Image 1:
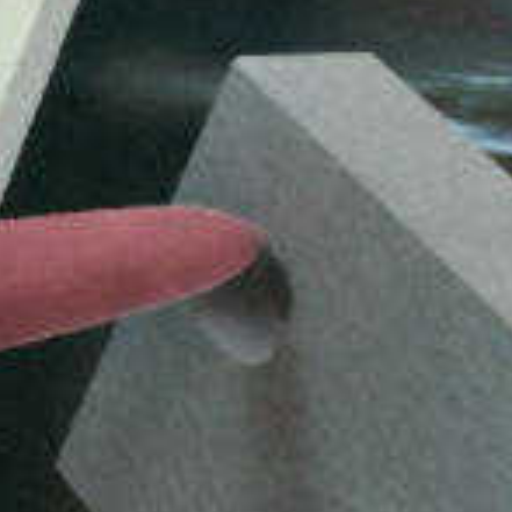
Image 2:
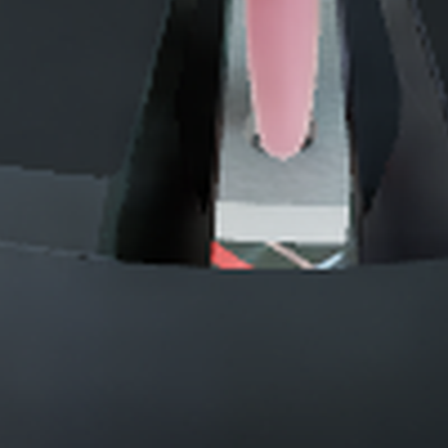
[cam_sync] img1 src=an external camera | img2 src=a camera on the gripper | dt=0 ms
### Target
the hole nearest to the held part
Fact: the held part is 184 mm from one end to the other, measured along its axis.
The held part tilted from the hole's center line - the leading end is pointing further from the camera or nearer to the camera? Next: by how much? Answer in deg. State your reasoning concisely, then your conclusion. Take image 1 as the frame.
Leading end at (253, 237)
20 mm back along its center line: (93, 267)
If it were straight, that would be at (97, 258)
The difference has a component of 5.2 px further from the camera
At about 6.93 px/mm, that's 5.2 / 6.93 = 0.8 mm
Its rear end leans asin(0.8 / 20) = 2° that way, so its leading end points nearer to the camera
Final answer: Nearer, 2°
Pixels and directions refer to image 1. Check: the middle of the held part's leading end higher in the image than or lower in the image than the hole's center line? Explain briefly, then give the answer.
Leading end at (253, 237), hole at (239, 295)
Gap along the axis ≈ 1.4 mm
Pushed straight in, it lands at (263, 236)
Its miss has a component of 54.9 px toward the top of the picture
Scale that way ≈ 10.02 px/mm
Offset = 54.9 / 10.02 = 5.5 mm
Final answer: Higher
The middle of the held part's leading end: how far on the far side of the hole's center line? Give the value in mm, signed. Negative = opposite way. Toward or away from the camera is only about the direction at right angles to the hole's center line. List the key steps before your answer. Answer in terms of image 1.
Image 1: leading end at (253, 237), hole at (239, 295)
Image 2: leading end at (282, 153), hole at (281, 128)
Let g be the gap along the axis, d the offset away from image 1's camera, and s the offset downward in image 1
s ≈ -5.5 mm
In image 1 it looks -2.2 mm out along the axis: 0.72 g + 0.7 d + 0.02 s = -2.2
In image 2 it looks 0.3 mm across the axis (right is positive): 0.76 d - 0.65 s = 0.3
Solving: g = 1.3 mm, d = -4.3 mm
Final answer: -4.3
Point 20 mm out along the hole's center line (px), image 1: (87, 320)
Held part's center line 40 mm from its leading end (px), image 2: (282, 41)
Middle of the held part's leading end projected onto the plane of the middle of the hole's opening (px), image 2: (282, 156)
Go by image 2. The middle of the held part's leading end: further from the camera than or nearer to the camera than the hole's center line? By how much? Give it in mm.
Nearer, 7.0 mm
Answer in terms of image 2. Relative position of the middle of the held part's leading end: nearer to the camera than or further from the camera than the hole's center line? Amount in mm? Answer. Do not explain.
Nearer, 7.0 mm
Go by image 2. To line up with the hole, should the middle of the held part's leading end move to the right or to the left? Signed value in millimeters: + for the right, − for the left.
-0.3
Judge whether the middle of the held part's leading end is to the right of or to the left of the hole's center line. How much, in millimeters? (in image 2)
Right, 0.3 mm
